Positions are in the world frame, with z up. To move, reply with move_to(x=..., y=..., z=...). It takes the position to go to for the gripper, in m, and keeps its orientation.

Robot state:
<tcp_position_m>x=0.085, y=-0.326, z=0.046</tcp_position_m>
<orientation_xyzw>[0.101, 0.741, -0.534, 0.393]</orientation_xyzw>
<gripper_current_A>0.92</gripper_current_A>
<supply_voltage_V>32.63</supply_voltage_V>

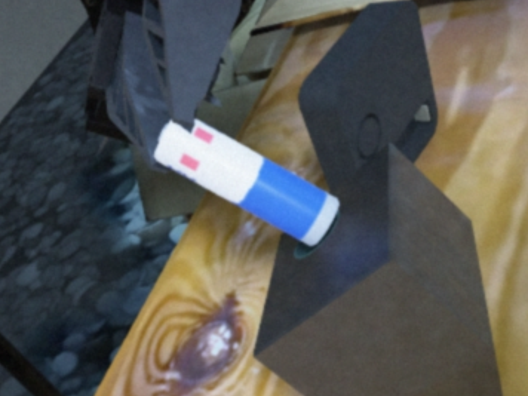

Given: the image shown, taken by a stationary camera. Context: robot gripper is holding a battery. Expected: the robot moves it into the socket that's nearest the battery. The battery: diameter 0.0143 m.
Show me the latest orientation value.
[0.101, 0.741, -0.534, 0.393]
